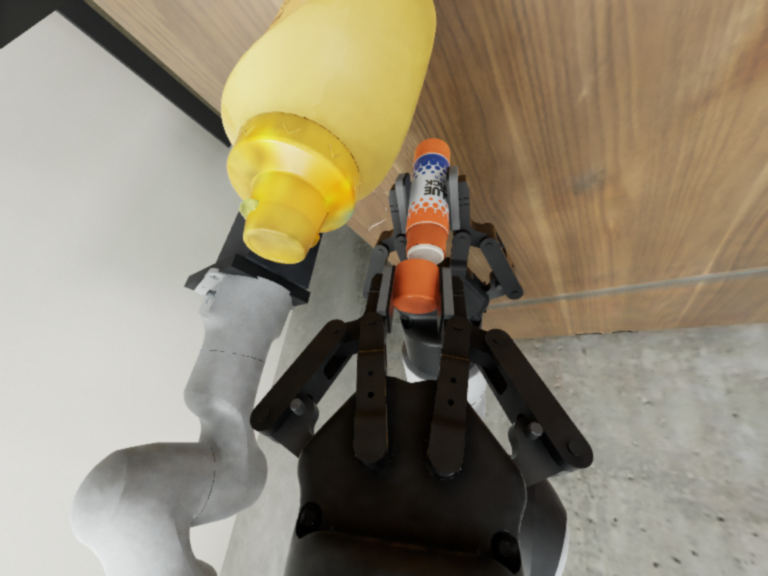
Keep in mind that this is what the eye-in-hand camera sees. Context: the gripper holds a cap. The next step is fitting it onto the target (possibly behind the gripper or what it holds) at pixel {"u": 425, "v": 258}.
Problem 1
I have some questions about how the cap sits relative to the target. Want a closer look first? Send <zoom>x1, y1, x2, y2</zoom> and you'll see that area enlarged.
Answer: <zoom>360, 210, 460, 310</zoom>
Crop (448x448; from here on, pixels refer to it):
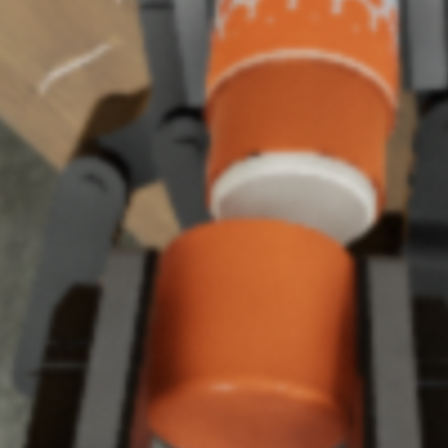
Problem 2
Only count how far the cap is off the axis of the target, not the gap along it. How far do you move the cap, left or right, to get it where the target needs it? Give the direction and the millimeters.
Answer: 4.7 mm right
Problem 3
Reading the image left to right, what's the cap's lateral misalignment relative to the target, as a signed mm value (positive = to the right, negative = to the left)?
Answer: -4.7 mm
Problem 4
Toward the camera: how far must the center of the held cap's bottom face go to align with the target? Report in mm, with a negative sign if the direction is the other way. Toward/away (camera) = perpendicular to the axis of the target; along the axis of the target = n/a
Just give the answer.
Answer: 4.6
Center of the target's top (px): (293,216)
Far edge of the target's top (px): (289,258)
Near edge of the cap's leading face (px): (258,217)
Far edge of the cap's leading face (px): (254,315)
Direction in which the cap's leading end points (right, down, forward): [0.10, -0.89, 0.43]
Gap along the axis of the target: 6.2 mm
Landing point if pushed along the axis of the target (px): (258,232)
